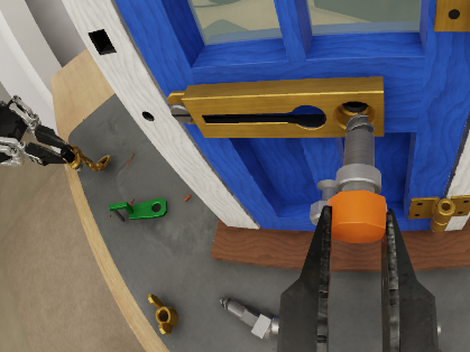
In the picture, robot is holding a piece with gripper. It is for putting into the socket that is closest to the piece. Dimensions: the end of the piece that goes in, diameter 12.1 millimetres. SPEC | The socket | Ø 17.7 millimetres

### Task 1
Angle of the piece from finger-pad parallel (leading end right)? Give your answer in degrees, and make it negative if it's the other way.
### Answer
1
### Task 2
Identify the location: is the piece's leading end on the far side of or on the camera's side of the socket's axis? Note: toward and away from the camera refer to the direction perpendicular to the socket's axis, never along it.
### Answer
camera's side
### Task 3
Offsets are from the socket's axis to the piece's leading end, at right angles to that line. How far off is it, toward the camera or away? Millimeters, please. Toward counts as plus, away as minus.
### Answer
+2.5 mm
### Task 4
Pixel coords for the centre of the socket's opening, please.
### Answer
(354, 116)
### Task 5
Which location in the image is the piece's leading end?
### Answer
(360, 113)
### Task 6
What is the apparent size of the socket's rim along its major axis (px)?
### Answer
40 px
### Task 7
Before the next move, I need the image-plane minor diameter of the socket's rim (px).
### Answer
26 px
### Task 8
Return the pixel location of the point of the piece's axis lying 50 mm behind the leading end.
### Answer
(357, 220)
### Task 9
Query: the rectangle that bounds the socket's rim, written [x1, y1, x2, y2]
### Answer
[335, 102, 374, 128]
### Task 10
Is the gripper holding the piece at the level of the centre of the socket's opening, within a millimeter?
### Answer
yes
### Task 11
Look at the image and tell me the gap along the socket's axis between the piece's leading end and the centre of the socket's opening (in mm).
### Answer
0.4 mm
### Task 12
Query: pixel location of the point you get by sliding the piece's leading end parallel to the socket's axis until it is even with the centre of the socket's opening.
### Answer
(360, 112)
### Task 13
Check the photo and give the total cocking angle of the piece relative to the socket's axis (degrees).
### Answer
0°
